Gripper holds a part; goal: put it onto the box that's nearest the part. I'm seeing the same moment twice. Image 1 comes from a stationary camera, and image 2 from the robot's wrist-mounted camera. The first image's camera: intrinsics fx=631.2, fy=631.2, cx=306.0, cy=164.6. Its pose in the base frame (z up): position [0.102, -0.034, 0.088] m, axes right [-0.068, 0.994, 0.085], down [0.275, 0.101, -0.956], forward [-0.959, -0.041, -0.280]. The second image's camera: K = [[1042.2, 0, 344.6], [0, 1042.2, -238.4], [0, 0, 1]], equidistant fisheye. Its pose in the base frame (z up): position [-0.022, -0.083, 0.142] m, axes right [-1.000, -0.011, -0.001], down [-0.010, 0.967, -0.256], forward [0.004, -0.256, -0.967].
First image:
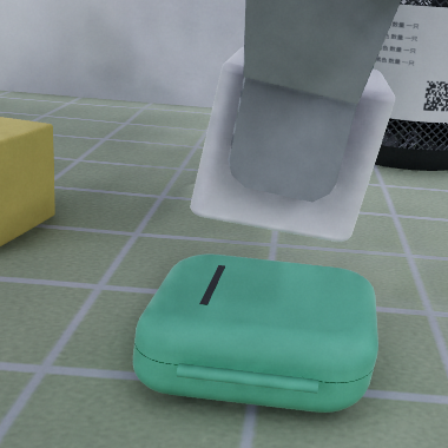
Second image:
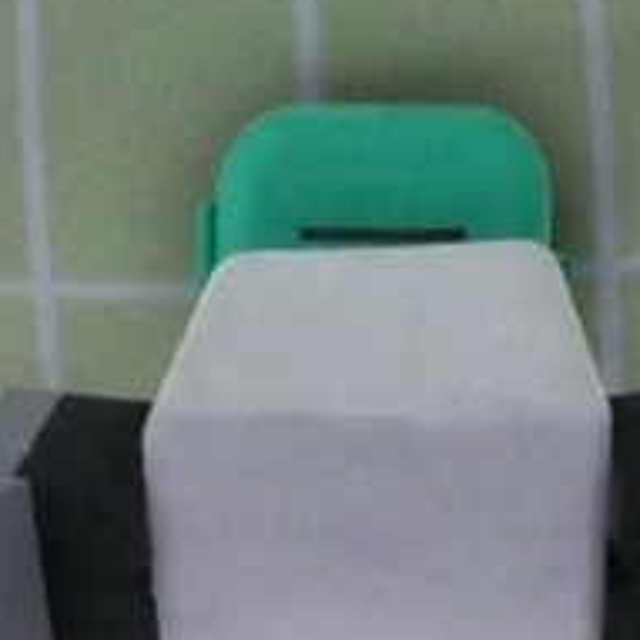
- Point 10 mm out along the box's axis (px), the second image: (385, 361)
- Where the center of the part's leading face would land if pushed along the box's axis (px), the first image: (268, 290)
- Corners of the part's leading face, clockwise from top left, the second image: (206, 246), (555, 233), (551, 517), (225, 530)
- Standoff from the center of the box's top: 20.9 mm

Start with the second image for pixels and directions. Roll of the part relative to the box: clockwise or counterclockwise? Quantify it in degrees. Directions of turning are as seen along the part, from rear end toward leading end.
Counterclockwise, 2.5°

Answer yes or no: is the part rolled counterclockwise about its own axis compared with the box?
Yes

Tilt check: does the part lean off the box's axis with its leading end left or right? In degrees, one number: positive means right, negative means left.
1.0

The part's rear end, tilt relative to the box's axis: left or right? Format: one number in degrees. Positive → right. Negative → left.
-1.0
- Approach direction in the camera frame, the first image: [-0.09, 0.96, 0.28]
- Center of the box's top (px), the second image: (382, 336)

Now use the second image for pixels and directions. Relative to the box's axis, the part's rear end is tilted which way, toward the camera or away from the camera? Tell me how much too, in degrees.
Away, 5.2°

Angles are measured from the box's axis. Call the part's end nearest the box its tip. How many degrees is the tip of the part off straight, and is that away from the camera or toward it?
5.2°, toward the camera
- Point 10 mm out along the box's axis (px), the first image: (270, 248)
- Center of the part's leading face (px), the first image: (274, 203)
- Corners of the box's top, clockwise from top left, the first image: (186, 247), (367, 266), (372, 343), (142, 317)
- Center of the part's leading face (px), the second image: (385, 395)
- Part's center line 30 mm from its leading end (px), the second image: (397, 561)
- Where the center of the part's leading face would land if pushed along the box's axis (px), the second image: (378, 337)
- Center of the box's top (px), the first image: (267, 289)
